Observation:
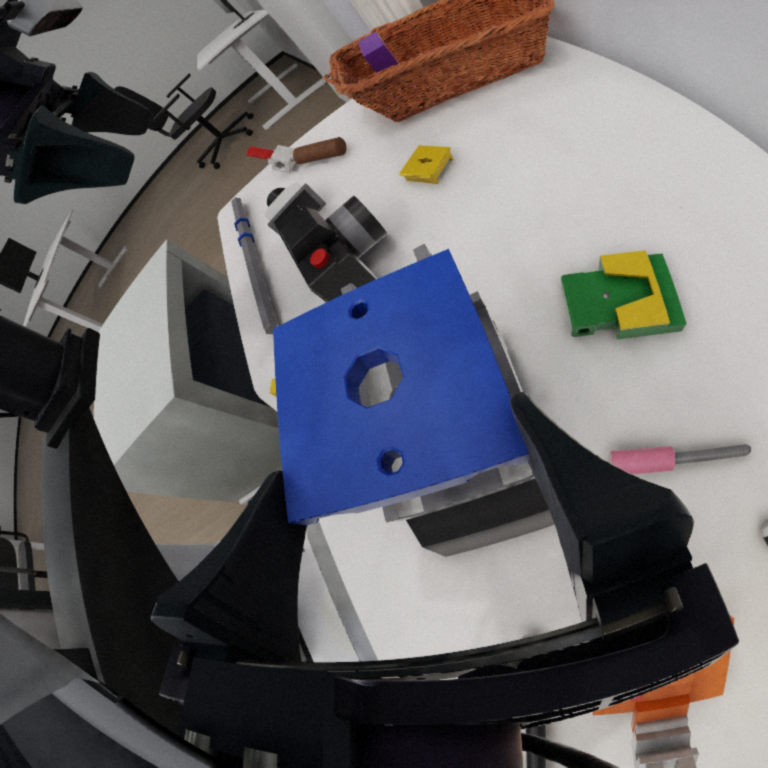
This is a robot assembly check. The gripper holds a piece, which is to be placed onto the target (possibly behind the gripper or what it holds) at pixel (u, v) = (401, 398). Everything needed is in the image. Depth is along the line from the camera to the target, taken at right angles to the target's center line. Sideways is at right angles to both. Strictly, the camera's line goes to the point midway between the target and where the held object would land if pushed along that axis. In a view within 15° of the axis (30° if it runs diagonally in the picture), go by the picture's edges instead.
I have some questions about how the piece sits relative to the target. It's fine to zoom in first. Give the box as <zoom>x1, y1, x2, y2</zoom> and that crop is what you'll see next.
<zoom>200, 200, 600, 600</zoom>
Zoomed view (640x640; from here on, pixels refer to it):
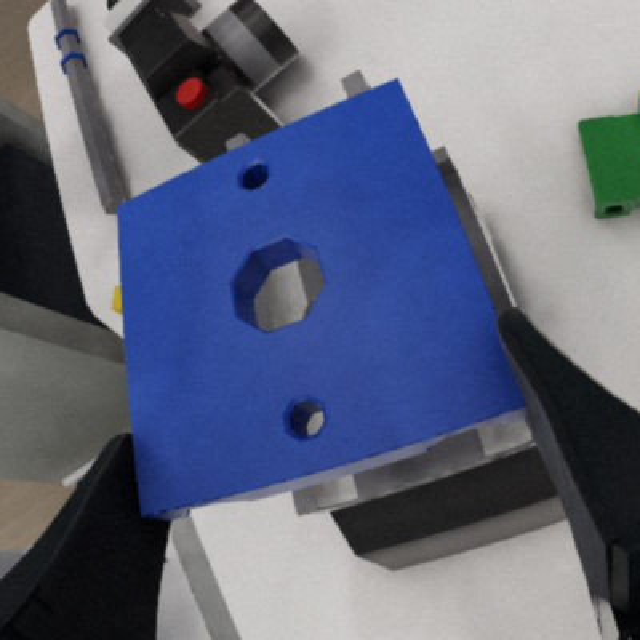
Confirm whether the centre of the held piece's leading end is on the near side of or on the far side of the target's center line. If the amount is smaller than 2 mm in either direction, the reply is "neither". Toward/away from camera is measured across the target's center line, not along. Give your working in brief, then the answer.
Leading end at (296, 302), target at (322, 317)
Gap along the axis ≈ 14.4 mm
Pushed straight on, it lands at (321, 316)
Its miss has a component of 1.2 px to the far side
Scale that way ≈ 3.26 px/mm
Offset = 1.2 / 3.26 = 0.4 mm
Answer: neither
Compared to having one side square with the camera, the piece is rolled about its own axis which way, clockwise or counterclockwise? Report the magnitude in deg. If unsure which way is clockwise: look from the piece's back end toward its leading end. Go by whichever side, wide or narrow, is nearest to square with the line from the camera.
Clockwise, 30°
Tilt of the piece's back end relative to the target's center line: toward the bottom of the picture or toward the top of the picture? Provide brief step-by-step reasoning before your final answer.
Leading end at (296, 302)
10 mm back along its center line: (280, 286)
If it were straight, that would be at (276, 290)
The difference has a component of 5.5 px toward the top of the picture
At about 4.28 px/mm, that's 5.5 / 4.28 = 1.3 mm
Its back end leans asin(1.3 / 10) = 7° that way, so its leading end points toward the bottom of the picture
Answer: Up
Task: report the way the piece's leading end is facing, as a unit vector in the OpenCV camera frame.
[0.39, 0.38, 0.84]
